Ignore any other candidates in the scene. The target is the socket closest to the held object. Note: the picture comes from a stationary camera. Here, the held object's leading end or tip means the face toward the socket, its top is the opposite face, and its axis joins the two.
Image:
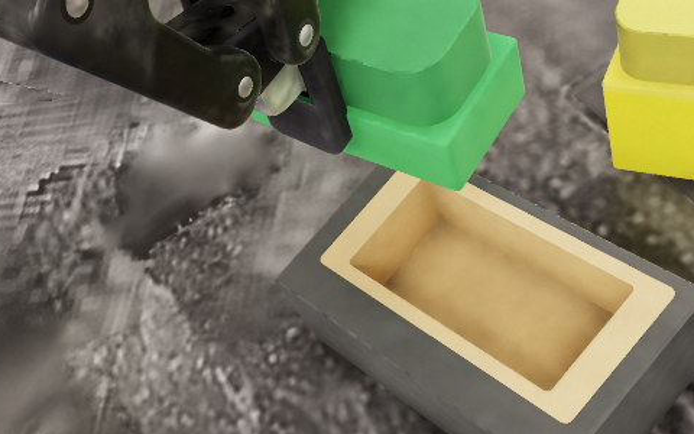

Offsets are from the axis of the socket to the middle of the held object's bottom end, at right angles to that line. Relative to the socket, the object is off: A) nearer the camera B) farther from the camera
B
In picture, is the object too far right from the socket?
No
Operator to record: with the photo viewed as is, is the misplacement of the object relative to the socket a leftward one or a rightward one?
Leftward
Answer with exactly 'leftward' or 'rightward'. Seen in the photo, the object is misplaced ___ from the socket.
leftward
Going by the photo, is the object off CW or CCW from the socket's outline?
It's off 9° CCW.
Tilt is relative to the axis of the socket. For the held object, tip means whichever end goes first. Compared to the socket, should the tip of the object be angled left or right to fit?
Right.
